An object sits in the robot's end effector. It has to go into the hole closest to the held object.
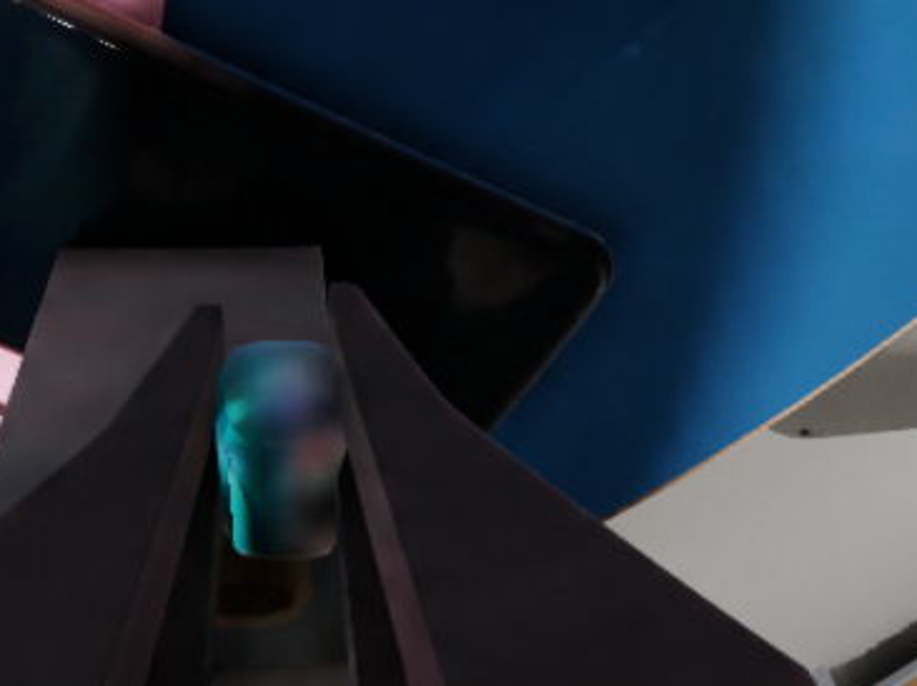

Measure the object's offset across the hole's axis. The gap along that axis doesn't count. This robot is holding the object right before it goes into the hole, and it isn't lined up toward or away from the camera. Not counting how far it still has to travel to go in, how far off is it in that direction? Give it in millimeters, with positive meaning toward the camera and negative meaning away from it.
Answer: -5 mm
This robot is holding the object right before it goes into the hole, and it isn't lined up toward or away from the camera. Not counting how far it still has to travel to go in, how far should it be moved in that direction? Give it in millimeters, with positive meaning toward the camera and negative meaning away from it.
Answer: +5 mm
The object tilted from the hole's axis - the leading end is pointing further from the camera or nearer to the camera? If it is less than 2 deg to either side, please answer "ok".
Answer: Further
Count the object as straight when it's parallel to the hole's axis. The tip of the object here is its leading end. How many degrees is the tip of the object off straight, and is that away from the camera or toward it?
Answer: 4°, away from the camera
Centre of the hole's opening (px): [236, 564]
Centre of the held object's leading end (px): [284, 523]
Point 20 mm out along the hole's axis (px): [228, 460]
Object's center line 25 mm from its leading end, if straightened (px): [280, 384]
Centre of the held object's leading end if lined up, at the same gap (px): [235, 554]
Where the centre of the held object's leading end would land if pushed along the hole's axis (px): [284, 533]
